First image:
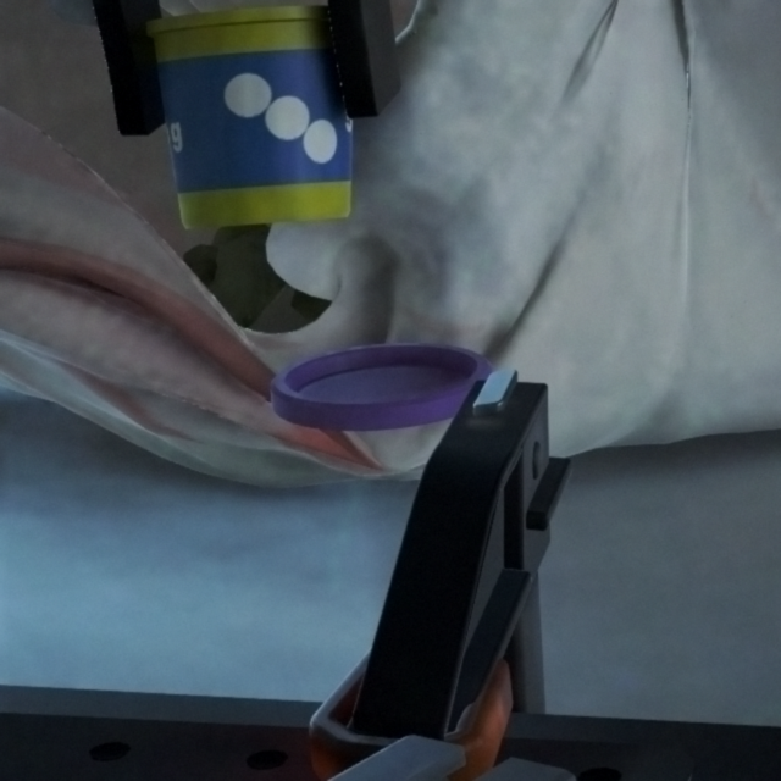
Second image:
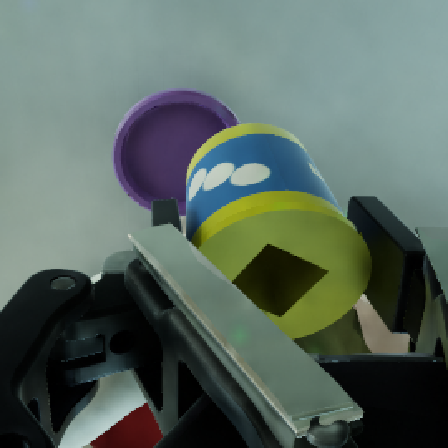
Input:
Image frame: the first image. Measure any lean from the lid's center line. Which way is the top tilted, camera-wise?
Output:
Away from the camera.

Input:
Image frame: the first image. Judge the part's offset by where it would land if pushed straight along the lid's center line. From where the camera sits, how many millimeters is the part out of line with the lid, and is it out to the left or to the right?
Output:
23 mm, to the left
